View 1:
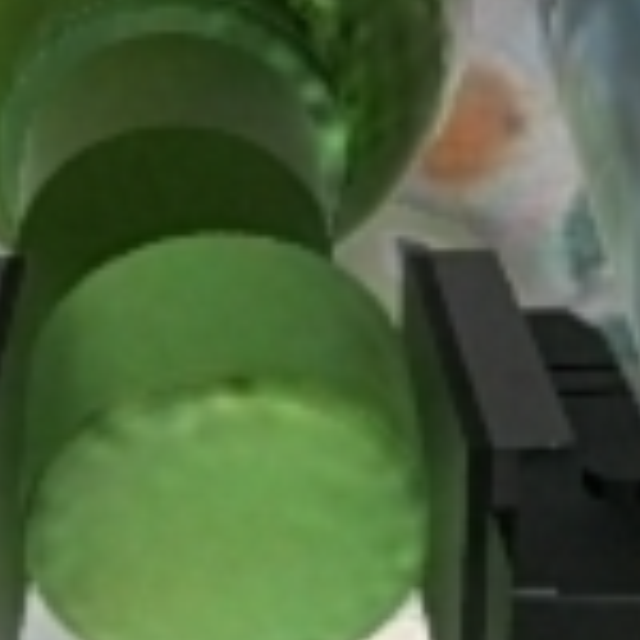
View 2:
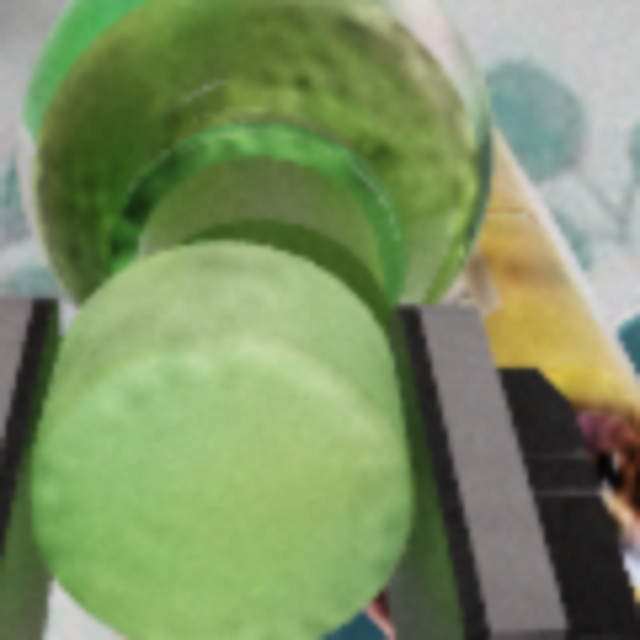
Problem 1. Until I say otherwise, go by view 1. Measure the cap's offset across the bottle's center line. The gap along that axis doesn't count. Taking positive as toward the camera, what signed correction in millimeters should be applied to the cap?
+2.5 mm
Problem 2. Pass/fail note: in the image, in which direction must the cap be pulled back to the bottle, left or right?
Left
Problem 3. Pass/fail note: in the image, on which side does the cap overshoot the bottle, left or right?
Right
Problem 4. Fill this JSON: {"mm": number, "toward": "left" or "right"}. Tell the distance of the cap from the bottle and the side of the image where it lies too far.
{"mm": 3.1, "toward": "right"}
